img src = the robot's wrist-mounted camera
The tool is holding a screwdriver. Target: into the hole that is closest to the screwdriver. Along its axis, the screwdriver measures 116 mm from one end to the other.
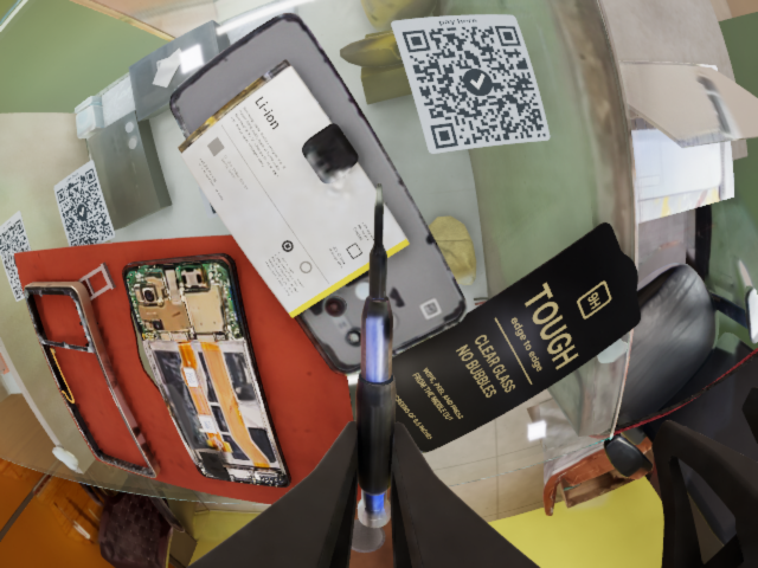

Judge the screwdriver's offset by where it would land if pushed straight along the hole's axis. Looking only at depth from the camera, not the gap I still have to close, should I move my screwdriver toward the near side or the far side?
Toward the far side.

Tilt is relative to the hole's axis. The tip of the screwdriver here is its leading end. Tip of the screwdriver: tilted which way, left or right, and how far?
3° to the right

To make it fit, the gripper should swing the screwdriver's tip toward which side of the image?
Left

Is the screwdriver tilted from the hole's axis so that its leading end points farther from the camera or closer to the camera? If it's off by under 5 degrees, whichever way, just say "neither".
neither
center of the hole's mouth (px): [363, 535]
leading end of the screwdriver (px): [374, 516]
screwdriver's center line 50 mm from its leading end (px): [375, 424]
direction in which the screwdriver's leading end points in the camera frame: [-0.01, 0.95, 0.32]
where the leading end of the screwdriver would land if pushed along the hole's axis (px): [370, 546]
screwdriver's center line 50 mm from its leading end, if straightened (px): [384, 426]
